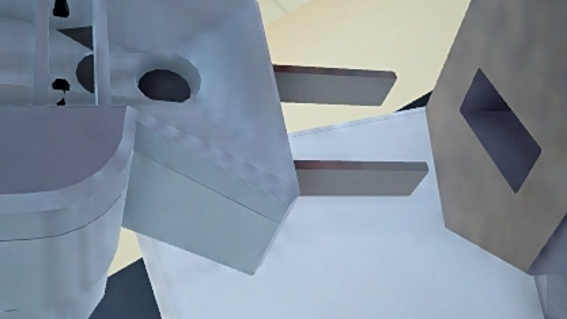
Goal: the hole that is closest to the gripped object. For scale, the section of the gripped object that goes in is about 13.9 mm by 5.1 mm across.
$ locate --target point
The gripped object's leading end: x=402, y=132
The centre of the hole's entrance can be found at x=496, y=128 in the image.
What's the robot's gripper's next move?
Roll the gripped object 13° anticlockwise, as seen from its tail end. Then guide it straight in.
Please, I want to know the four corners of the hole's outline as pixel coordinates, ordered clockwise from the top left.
x=478, y=66, x=542, y=150, x=515, y=195, x=458, y=110
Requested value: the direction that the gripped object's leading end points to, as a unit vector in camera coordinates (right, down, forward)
[0.96, 0.00, 0.29]
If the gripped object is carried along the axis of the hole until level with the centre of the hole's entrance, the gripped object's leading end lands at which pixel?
x=495, y=132
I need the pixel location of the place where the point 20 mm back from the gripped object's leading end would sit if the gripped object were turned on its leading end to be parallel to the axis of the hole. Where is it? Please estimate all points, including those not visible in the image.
x=226, y=131
